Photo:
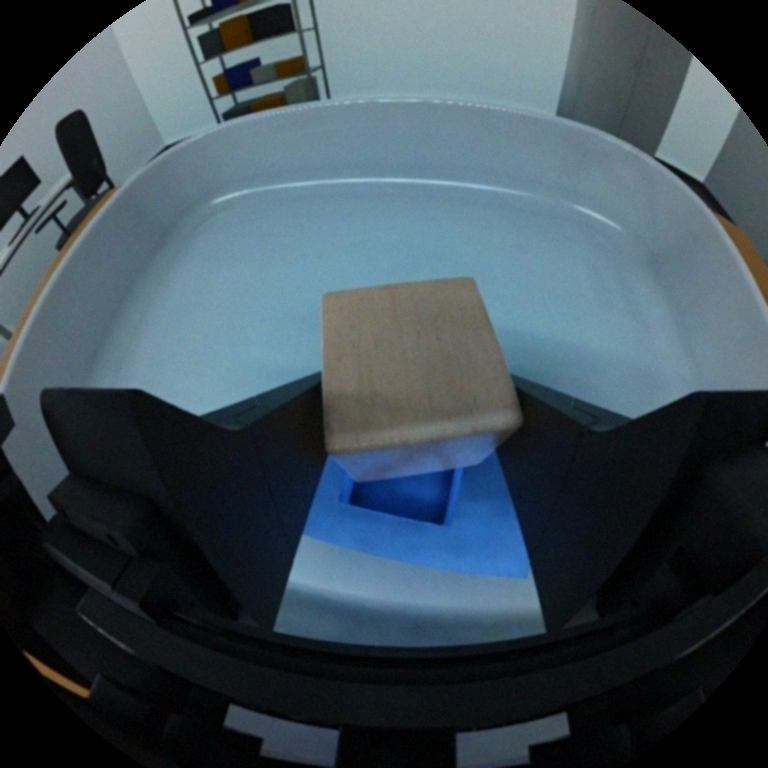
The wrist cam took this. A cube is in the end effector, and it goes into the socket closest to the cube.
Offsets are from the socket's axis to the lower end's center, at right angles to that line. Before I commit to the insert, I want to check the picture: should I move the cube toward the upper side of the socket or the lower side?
Move it toward the lower side in the picture.
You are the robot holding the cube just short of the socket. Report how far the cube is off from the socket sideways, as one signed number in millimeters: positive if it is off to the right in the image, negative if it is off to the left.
+1.1 mm
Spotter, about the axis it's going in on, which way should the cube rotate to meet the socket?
Clockwise
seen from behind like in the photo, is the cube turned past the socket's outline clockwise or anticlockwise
anticlockwise
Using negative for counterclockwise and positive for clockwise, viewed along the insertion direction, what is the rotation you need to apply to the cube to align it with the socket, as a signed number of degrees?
+21°
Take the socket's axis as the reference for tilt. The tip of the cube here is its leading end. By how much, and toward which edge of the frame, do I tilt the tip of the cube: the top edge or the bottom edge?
3° toward the top edge
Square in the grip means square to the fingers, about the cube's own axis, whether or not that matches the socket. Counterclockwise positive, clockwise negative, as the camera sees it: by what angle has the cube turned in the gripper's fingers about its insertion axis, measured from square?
9°
